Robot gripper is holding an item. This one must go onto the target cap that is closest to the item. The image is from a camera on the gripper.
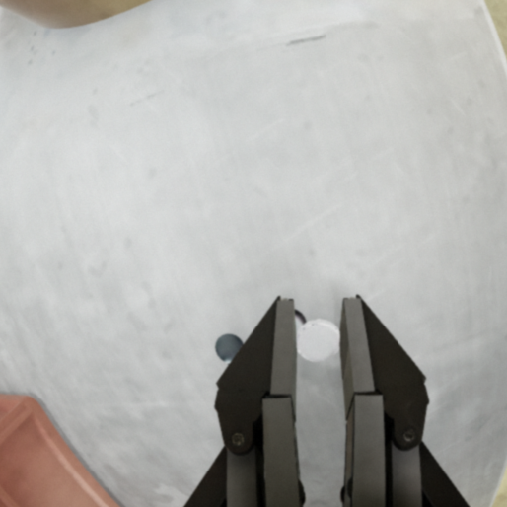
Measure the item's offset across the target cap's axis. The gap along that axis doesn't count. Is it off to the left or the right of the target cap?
right

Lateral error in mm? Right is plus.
13.5 mm

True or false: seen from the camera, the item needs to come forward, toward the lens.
False
